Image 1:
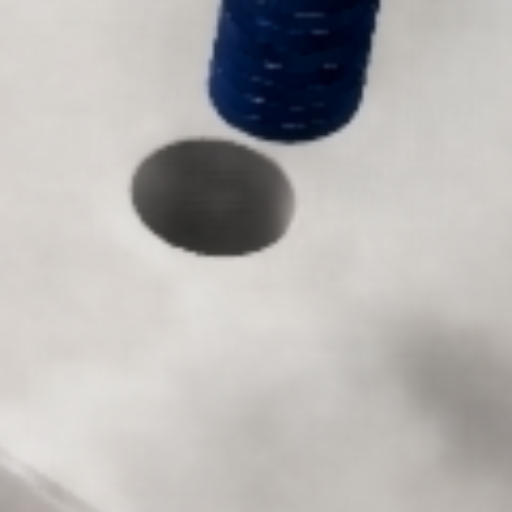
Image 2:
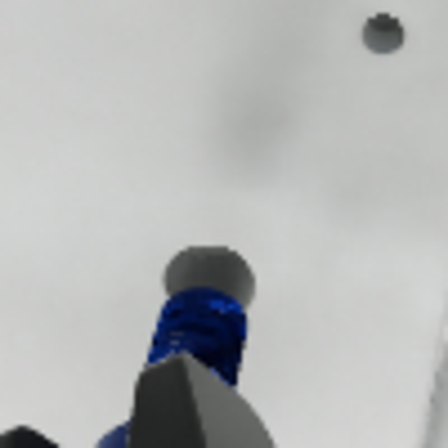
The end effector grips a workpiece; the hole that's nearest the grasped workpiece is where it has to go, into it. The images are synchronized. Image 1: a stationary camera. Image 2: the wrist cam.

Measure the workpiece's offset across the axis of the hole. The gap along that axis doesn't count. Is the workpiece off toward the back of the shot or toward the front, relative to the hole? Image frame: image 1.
Toward the front

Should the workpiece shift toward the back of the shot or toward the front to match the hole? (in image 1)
Toward the back

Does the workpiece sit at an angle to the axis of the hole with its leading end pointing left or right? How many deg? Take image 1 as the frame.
0 degrees

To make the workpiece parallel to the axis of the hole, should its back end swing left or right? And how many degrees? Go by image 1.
0 degrees
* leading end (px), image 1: (284, 94)
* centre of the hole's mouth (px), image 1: (214, 196)
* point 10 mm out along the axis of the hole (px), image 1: (236, 59)
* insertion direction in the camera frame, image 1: [-0.09, 0.63, 0.77]
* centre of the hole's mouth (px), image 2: (209, 283)
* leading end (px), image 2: (204, 320)
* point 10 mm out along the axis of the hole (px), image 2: (194, 348)
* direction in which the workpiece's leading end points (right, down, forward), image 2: [0.17, -0.59, 0.79]
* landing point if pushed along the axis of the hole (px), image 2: (219, 254)
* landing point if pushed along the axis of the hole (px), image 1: (260, 236)

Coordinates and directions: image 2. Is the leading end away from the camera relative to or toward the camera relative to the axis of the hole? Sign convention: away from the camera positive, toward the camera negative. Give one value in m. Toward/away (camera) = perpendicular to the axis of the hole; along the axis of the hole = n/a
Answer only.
-0.0037

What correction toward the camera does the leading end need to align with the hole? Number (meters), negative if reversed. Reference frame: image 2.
-0.0037
